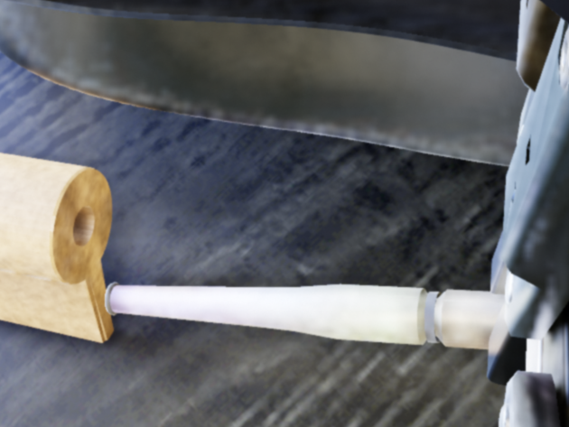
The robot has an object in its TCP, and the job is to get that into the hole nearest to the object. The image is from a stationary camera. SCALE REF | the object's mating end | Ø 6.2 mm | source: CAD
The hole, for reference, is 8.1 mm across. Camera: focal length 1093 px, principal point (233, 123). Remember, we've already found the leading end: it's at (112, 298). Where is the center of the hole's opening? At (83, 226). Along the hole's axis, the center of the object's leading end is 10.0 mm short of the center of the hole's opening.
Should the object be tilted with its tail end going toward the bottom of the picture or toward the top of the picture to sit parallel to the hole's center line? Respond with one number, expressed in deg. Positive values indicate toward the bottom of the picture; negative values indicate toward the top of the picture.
7

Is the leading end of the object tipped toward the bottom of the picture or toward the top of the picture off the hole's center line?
down
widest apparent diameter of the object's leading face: 33 px
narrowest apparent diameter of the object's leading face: 15 px
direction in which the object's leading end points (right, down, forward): [-0.93, 0.01, 0.37]

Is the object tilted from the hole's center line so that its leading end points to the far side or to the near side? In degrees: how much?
2° to the far side

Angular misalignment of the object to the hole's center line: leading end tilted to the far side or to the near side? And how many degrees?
2° to the far side
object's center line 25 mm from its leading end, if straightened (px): (234, 324)

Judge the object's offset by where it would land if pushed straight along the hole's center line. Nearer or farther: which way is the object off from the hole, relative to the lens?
Nearer
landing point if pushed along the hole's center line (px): (66, 288)
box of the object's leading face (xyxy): [104, 282, 119, 315]
